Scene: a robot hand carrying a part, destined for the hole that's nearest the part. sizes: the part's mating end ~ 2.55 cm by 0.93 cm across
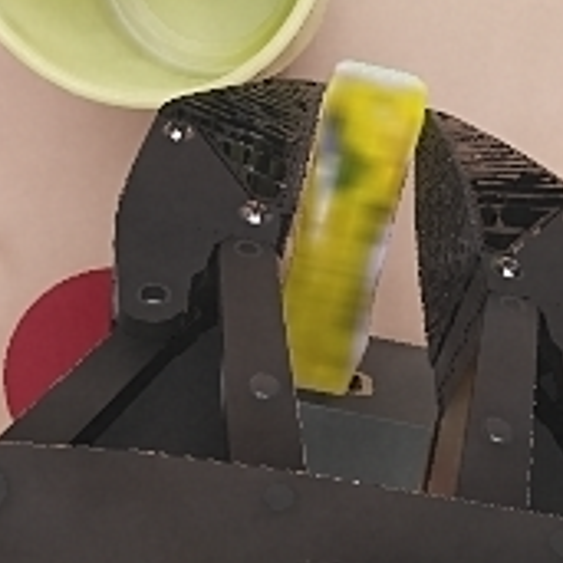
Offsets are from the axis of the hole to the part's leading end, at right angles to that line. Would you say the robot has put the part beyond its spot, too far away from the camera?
No

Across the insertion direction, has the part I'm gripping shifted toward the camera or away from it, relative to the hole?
It has shifted toward the camera.

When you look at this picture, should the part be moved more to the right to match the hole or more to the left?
right

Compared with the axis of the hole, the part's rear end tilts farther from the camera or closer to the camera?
Closer

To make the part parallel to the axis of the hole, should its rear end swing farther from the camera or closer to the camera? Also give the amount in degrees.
Farther, 15.2°
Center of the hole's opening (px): [315, 374]
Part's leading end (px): [308, 381]
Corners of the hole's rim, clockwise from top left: [271, 357], [361, 375], [362, 392], [267, 373]
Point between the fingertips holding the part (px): [371, 112]
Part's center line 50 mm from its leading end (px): [344, 231]
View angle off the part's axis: 50.9°
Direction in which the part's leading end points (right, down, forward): [-0.22, 0.85, 0.47]
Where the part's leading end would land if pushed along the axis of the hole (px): [305, 392]
